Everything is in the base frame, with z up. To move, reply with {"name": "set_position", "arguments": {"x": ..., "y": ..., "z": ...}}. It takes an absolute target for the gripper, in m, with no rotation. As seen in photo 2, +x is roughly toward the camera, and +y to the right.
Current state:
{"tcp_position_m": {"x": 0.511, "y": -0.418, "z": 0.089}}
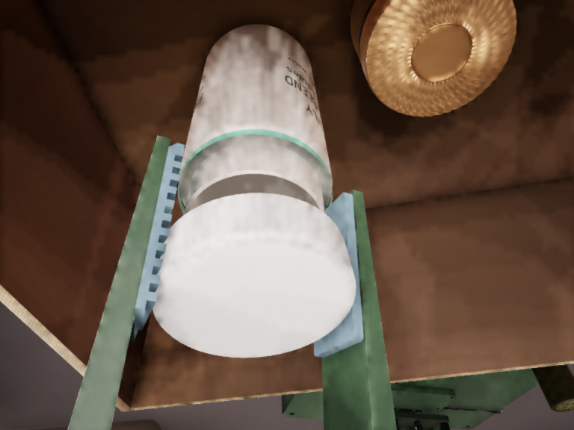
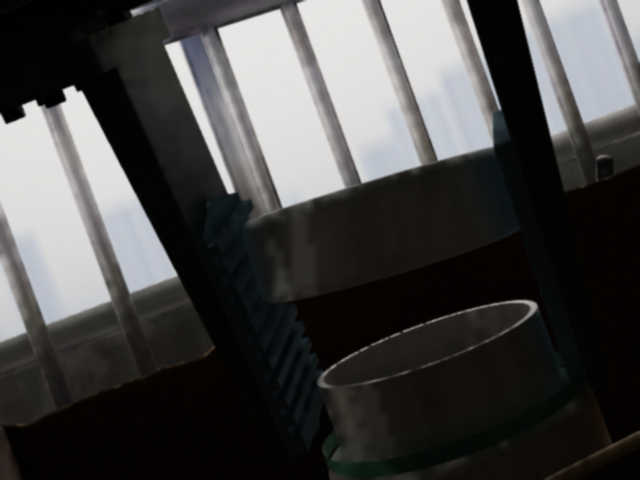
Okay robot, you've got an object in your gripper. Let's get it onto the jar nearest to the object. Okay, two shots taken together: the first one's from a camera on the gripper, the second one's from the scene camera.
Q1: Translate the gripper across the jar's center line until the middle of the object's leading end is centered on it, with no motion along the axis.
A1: {"name": "set_position", "arguments": {"x": 0.513, "y": -0.418, "z": 0.089}}
